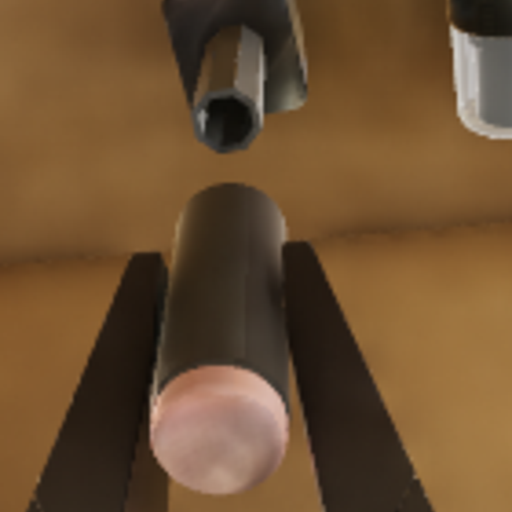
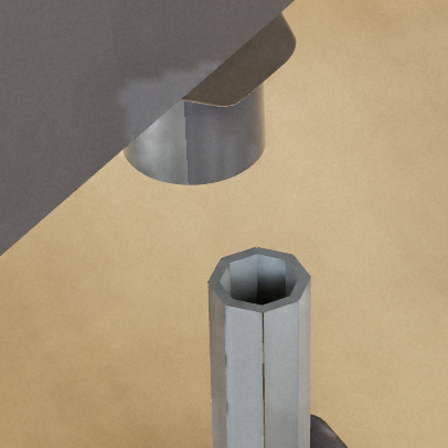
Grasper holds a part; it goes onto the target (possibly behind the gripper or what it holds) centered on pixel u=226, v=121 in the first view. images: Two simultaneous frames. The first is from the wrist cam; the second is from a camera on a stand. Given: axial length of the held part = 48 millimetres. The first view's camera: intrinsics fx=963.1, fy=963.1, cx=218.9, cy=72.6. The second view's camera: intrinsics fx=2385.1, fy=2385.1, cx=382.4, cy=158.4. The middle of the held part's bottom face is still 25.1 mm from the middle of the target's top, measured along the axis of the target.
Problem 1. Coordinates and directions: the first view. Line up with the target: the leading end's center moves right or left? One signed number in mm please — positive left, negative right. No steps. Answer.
2.8
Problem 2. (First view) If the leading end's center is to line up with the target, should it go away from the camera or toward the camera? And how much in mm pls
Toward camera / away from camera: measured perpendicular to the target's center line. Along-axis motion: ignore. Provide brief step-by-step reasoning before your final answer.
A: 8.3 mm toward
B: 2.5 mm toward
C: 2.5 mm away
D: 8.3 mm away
The first view: leading end at [231, 231], target at [226, 121]
The second view: leading end at [194, 139], target at [259, 279]
Let g be the gap along the axis, d the offset away from the first view's camera, and s the offset to the right in the first view
s ≈ 2.8 mm
In the first view it looks 17.0 mm out along the axis: 0.38 g + 0.92 d - 0.02 s = 17.0
In the second view it looks 16.5 mm out along the axis: 0.77 g - 0.11 d - 0.63 s = 16.5
Solving: g = 24.9 mm, d = 8.3 mm
Final answer: A
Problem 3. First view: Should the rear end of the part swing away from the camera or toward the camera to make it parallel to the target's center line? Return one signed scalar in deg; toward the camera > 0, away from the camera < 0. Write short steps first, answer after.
If it were straight, the part would be seen about 29° from end-on
It's seen about 30° from end-on
Its rear end leans 30 - 29 = 1° away from the camera, so its leading end points toward the camera
Final answer: 1
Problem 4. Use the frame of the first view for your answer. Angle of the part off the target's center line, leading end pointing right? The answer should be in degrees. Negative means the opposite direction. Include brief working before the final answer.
Leading end at [231, 231]
30 mm back along its center line: [224, 349]
If it were straight, that would be at [221, 346]
The difference has a component of 3.4 px right
At about 7.86 px/mm, that's 3.4 / 7.86 = 0.4 mm
Its rear end leans asin(0.4 / 30) = 1° that way, so its leading end points left
Final answer: -1
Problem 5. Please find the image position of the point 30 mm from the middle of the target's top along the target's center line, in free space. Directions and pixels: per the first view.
[216, 197]
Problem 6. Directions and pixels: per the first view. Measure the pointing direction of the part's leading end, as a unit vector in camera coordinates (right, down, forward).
[0.04, -0.35, 0.94]
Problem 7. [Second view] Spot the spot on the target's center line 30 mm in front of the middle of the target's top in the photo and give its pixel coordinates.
[256, 84]
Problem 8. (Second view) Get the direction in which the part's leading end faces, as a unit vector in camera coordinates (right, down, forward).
[-0.01, 0.79, 0.62]
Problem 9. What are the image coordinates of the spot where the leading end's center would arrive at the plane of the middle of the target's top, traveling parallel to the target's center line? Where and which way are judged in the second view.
[199, 301]
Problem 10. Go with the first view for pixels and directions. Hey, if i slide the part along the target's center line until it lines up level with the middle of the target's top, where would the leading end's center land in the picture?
[237, 164]
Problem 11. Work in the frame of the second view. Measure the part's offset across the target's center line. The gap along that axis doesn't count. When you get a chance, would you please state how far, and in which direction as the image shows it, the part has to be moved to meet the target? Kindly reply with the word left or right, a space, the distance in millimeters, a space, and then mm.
right 7.5 mm
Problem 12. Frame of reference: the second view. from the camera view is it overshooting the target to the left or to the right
to the left
